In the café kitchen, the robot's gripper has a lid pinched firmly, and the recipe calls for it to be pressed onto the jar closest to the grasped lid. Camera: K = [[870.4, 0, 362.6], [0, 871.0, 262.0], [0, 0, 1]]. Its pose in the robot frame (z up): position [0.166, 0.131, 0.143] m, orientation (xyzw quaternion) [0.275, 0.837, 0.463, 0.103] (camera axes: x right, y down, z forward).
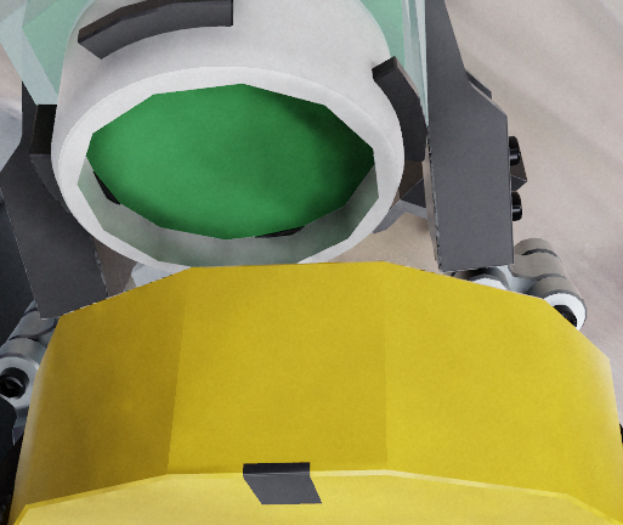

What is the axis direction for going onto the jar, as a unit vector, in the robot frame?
[0.00, 0.00, -1.00]
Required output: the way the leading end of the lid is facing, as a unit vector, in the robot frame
[-0.11, -0.02, -0.99]
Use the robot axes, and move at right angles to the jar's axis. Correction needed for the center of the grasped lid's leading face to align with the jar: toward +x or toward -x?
+x
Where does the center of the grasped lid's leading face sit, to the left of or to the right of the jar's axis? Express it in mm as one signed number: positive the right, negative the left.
+10.4
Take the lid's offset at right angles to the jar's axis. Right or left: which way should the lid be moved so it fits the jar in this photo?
left
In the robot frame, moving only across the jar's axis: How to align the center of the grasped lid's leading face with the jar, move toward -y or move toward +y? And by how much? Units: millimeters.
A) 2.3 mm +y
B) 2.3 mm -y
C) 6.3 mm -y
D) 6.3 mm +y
C
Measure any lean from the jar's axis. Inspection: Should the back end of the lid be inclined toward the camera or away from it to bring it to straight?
The back end should be inclined 5° toward the camera.
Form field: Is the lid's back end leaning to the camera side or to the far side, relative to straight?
The back end leans 5° to the far side.
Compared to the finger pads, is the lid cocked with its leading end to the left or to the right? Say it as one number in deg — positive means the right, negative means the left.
0
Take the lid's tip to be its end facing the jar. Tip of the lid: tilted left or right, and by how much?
Right by 4°
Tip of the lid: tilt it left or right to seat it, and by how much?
Left by 4°
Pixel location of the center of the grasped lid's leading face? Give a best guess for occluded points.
(325, 391)
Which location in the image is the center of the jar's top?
(233, 191)
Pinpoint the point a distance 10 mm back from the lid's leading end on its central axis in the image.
(323, 479)
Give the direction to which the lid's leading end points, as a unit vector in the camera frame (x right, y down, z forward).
[0.00, -0.87, 0.49]
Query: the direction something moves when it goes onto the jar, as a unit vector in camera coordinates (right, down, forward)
[-0.08, -0.83, 0.55]
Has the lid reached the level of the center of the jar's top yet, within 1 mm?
no
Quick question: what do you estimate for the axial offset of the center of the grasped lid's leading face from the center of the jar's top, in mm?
29.5 mm
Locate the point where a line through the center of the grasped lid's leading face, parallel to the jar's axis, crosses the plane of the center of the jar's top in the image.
(312, 189)
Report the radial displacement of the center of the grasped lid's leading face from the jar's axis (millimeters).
10.4 mm
